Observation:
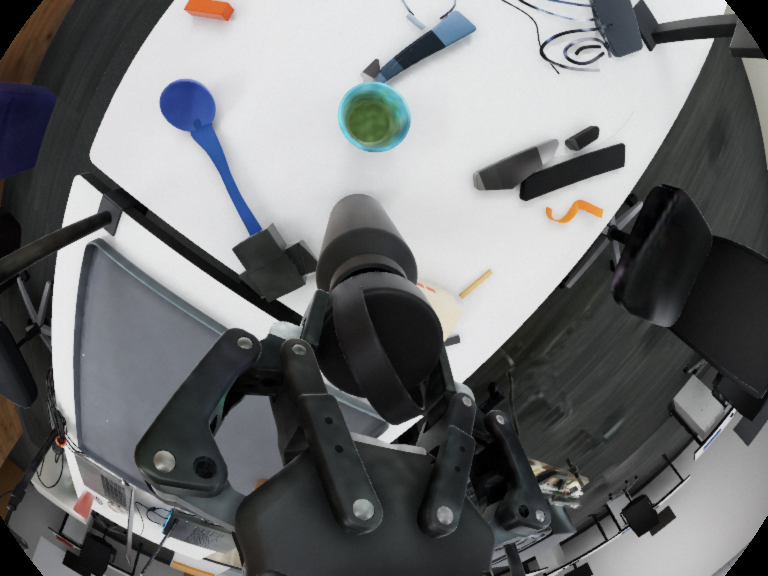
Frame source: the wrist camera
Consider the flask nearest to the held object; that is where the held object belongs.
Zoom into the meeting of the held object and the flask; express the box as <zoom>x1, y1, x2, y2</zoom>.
<zoom>220, 170, 500, 450</zoom>
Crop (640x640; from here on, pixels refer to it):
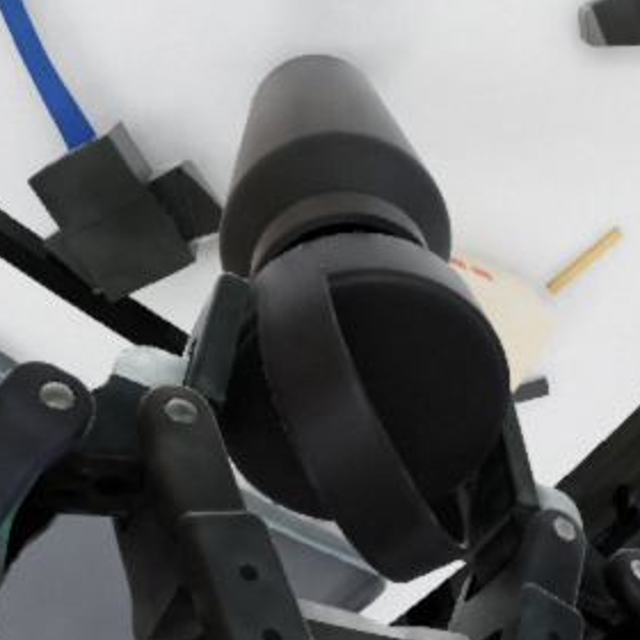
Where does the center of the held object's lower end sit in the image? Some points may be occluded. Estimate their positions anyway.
(355, 358)
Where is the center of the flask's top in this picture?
(346, 304)
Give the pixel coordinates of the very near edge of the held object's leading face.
(333, 233)
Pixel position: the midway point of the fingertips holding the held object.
(354, 353)
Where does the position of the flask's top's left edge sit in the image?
(249, 320)
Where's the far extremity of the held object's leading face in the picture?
(373, 462)
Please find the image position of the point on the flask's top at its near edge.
(330, 212)
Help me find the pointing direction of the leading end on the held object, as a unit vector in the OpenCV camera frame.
[-0.12, -0.37, 0.92]
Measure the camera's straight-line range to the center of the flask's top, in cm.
18.7 cm
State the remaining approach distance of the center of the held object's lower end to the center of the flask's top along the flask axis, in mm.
31.0 mm
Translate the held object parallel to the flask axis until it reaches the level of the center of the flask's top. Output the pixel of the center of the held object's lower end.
(344, 295)
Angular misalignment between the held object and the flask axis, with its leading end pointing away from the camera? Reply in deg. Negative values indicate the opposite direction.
3
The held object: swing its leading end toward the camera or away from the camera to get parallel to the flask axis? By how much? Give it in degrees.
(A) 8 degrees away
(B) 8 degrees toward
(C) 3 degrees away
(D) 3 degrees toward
D
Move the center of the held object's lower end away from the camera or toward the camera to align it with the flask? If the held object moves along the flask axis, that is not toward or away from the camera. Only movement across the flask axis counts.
away
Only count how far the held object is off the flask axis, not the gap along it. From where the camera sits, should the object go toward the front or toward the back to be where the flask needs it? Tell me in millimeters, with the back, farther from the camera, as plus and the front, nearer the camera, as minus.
+2.6 mm
